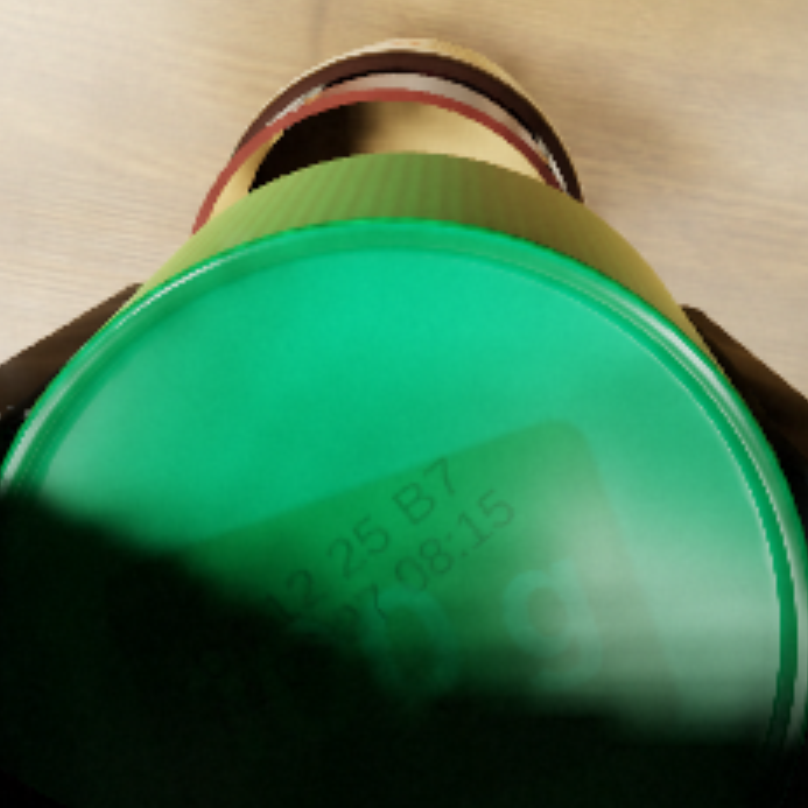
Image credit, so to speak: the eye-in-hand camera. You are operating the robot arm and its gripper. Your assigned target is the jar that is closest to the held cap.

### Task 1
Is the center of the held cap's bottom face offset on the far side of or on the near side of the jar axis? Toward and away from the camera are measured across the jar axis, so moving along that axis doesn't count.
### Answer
far side

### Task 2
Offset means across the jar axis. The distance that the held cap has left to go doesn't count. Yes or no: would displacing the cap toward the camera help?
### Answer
Yes

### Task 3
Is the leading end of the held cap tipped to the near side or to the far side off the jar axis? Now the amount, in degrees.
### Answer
near side, 0.3°

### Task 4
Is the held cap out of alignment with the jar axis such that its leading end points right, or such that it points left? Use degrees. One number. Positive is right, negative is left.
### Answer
-0.5

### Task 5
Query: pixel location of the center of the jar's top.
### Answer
[387, 292]

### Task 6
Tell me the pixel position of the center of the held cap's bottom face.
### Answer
[407, 458]

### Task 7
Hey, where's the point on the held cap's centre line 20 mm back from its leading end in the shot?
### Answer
[394, 605]

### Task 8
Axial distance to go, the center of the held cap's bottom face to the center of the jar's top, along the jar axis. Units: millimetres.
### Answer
26.5 mm

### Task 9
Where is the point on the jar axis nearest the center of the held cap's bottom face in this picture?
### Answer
[365, 385]

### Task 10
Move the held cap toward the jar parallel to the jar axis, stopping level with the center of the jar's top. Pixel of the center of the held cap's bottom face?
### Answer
[419, 348]

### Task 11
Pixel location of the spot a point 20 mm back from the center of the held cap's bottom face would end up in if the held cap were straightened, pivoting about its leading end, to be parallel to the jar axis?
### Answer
[392, 604]
